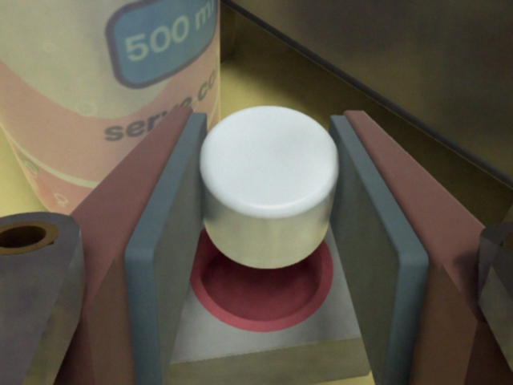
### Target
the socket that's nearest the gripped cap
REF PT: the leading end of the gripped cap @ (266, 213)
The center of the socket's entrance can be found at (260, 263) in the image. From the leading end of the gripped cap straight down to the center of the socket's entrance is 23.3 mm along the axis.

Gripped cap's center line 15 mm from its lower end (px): (268, 170)
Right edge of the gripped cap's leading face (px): (328, 217)
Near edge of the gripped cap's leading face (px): (261, 269)
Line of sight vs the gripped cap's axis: 32°
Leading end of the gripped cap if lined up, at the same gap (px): (265, 206)
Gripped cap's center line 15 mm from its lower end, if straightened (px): (270, 165)
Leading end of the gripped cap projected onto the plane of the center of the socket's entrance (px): (261, 269)
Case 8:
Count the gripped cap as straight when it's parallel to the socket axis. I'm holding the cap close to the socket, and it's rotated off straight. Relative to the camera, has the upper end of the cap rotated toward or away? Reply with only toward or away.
toward
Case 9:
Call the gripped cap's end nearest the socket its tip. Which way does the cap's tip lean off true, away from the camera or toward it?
Away
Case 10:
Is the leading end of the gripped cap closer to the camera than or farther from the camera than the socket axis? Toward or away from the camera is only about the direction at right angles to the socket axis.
Closer
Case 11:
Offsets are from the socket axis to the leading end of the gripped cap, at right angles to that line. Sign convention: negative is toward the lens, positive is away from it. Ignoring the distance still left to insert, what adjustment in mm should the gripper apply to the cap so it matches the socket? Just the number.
1.7
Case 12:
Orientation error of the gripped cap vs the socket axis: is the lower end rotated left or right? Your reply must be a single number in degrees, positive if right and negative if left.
1
